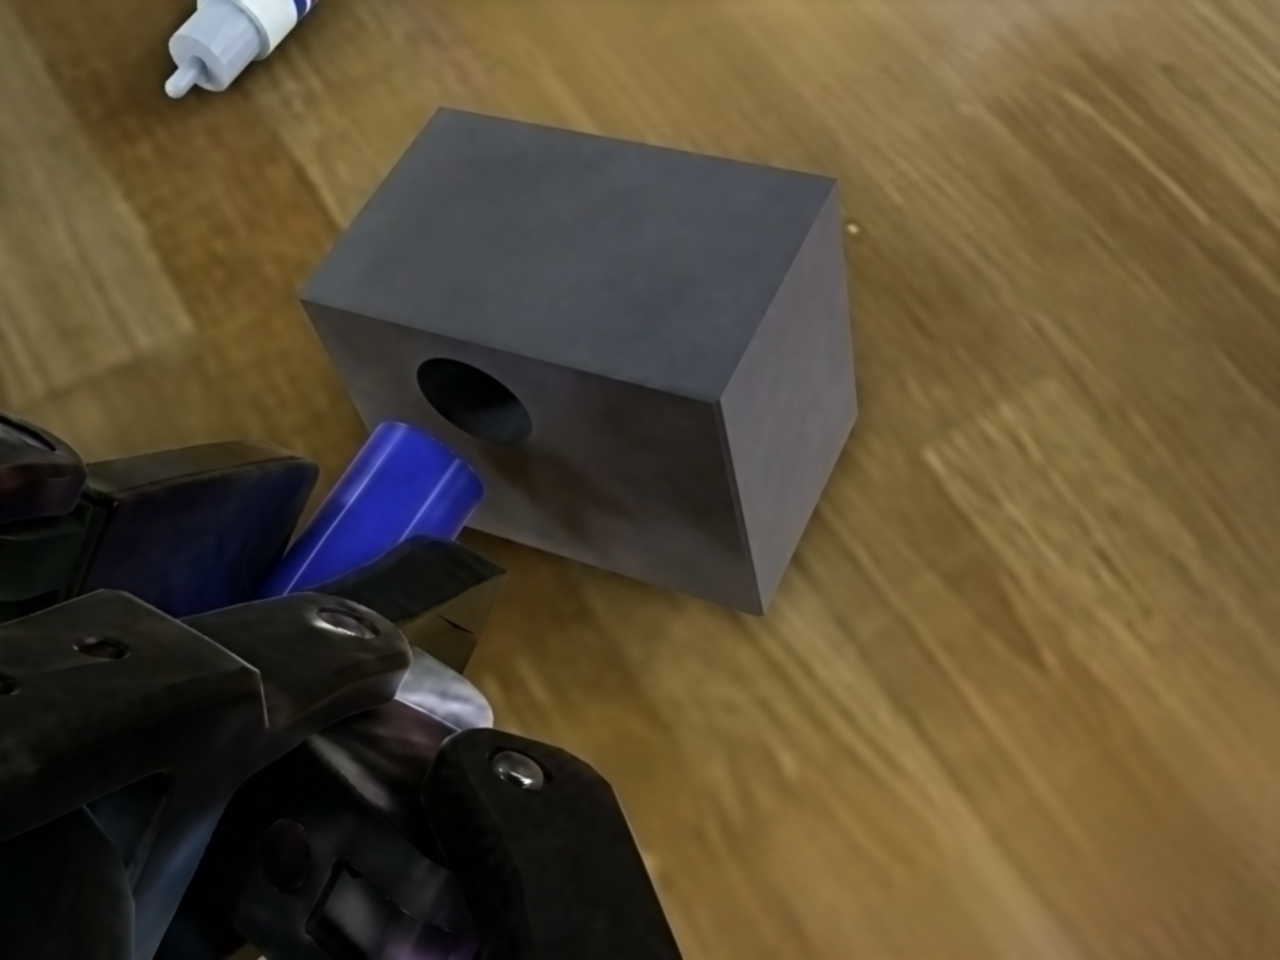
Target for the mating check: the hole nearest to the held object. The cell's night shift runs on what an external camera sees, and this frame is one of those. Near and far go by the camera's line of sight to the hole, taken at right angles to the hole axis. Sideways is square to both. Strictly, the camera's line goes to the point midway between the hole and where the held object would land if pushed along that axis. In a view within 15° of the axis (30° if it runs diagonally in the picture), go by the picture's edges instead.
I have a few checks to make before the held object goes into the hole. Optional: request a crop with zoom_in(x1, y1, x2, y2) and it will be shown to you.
zoom_in(230, 180, 610, 560)
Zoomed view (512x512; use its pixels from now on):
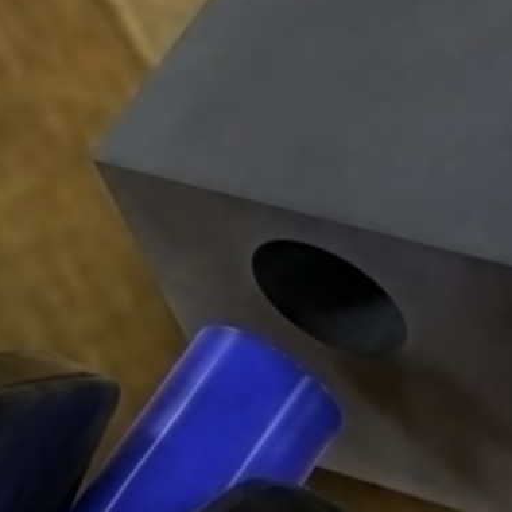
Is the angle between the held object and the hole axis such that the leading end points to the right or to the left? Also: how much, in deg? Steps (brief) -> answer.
Leading end at (271, 377)
10 mm back along its center line: (207, 470)
If it were straight, that would be at (212, 469)
The difference has a component of 4.0 px to the left
At about 12.07 px/mm, that's 4.0 / 12.07 = 0.3 mm
Its rear end leans asin(0.3 / 10) = 2° that way, so its leading end points to the right
Final answer: Right, 2°
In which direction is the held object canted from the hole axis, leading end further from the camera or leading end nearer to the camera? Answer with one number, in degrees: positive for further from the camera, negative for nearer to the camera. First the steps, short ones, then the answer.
Leading end at (271, 377)
10 mm back along its center line: (207, 470)
If it were straight, that would be at (212, 469)
The difference has a component of 5.1 px further from the camera
At about 4.5 px/mm, that's 5.1 / 4.5 = 1.1 mm
Its rear end leans asin(1.1 / 10) = 6° that way, so its leading end points nearer to the camera
Final answer: -6
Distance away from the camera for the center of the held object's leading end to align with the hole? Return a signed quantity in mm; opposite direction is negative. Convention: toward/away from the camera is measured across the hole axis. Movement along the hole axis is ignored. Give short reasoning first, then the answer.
Leading end at (271, 377), hole at (329, 300)
Gap along the axis ≈ 7.5 mm
Pushed straight in, it lands at (314, 312)
Its miss has a component of 18.3 px further from the camera
Scale that way ≈ 5.35 px/mm
Offset = 18.3 / 5.35 = 3.4 mm
Final answer: -3.4
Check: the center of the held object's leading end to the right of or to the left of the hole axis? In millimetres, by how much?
Left, 0.5 mm
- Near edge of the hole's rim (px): (352, 264)
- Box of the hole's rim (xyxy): [251, 240, 407, 357]
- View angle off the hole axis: 62°
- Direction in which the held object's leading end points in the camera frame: [0.49, -0.78, 0.38]
